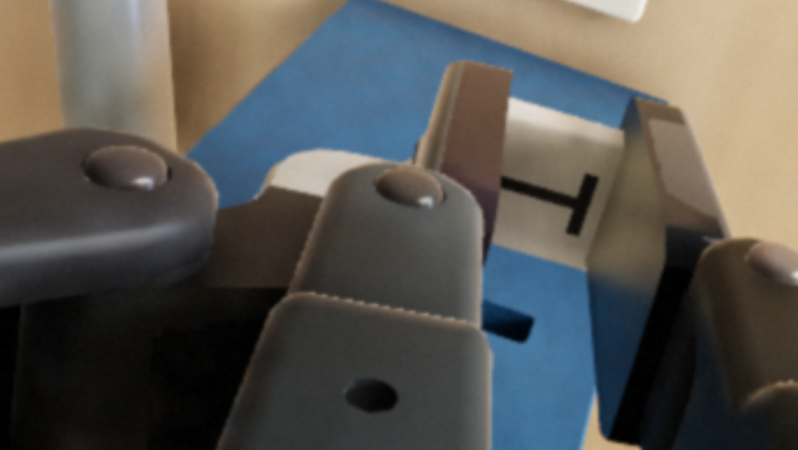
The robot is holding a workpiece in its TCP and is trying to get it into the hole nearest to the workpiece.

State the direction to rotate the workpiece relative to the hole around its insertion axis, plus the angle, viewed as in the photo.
clockwise, 5°

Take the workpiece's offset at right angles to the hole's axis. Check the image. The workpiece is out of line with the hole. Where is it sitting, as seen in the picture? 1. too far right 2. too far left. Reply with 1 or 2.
1

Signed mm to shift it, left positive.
5.9 mm

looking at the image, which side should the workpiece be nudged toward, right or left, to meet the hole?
left

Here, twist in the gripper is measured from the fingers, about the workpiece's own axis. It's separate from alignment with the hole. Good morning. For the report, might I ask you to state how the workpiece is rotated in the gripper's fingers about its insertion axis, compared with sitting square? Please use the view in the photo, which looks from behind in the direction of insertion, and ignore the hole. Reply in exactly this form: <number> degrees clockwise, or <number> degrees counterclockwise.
6 degrees clockwise

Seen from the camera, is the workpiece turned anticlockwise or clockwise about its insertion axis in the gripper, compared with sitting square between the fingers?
Clockwise

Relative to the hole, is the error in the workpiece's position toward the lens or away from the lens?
Toward the lens

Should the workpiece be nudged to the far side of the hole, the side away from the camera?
Yes

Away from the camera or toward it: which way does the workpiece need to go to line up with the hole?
away
